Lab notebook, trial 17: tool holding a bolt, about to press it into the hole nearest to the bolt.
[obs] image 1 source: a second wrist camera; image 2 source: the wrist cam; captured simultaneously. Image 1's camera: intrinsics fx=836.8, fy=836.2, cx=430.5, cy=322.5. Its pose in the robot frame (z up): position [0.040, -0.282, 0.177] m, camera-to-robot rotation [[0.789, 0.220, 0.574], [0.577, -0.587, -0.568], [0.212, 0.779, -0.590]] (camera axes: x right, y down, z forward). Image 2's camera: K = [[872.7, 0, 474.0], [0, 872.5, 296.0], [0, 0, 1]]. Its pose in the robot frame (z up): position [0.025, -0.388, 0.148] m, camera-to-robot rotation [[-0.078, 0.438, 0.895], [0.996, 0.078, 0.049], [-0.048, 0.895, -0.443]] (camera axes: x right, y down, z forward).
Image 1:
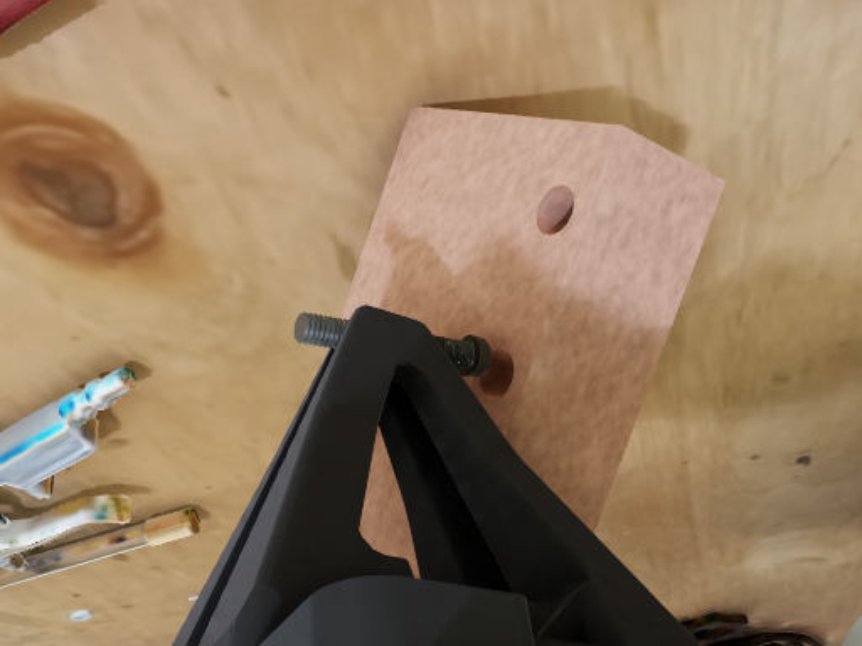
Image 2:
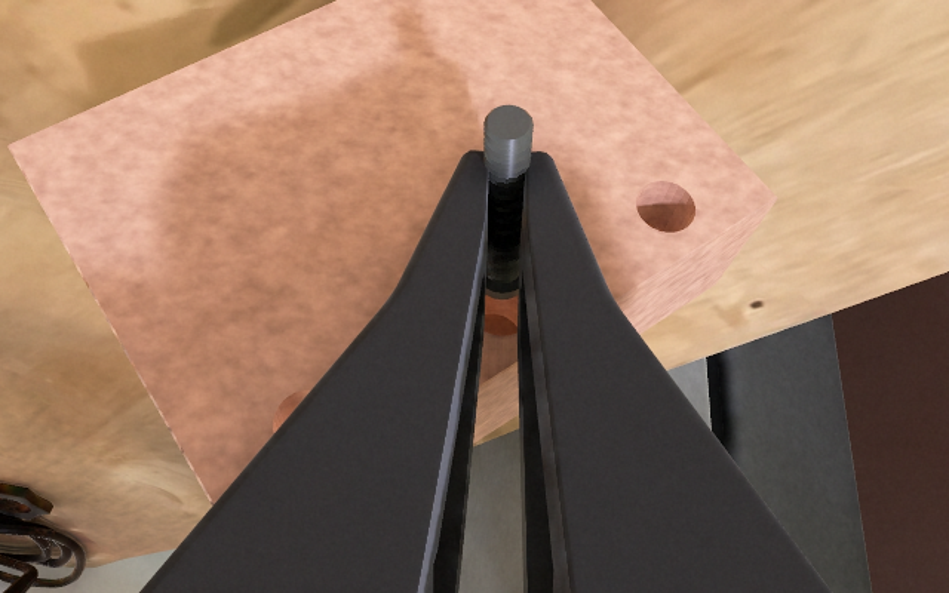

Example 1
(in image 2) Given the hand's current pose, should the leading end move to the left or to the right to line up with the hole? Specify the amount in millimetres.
right, 0.8 mm
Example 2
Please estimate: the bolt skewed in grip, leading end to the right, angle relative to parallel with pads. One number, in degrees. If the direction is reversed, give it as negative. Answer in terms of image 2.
0
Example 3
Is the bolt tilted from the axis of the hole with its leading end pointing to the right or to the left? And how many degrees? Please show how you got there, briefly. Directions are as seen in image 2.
Leading end at (502, 279)
30 mm back along its center line: (506, 174)
If it were straight, that would be at (527, 173)
The difference has a component of 19.6 px to the left
At about 7.79 px/mm, that's 19.6 / 7.79 = 2.5 mm
Its tail end leans asin(2.5 / 30) = 5° that way, so its leading end points to the right
=> right, 5°
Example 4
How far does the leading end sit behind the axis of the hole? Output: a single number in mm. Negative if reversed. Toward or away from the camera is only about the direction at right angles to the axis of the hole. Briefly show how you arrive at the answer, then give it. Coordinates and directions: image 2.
Image 2: leading end at (502, 279), hole at (501, 306)
Image 1: leading end at (483, 358), hole at (496, 373)
Let g be the gap along the axis, d the offset away from image 2's camera, and s the offset to the right in image 2
s ≈ -0.8 mm
In image 2 it looks 4.1 mm out along the axis: 0.44 g + 0.9 d + 0.01 s = 4.1
In image 1 it looks 3.4 mm out along the axis: 0.76 g + 0.35 d - 0.54 s = 3.4
Solving: g = 2.3 mm, d = 3.4 mm
=> 3.4
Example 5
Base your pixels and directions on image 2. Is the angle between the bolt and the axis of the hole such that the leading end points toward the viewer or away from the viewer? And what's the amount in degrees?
away, 2°
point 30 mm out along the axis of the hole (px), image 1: (374, 343)
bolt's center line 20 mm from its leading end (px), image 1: (399, 344)
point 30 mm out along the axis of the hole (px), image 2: (525, 206)
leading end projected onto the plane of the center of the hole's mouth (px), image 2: (500, 286)
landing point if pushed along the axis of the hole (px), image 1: (491, 360)
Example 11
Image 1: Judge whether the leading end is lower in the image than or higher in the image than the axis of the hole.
higher
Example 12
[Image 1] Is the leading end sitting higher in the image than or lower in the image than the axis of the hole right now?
higher
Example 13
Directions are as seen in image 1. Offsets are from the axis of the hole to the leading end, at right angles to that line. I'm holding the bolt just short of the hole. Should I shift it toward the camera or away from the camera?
I should shift it toward the camera.
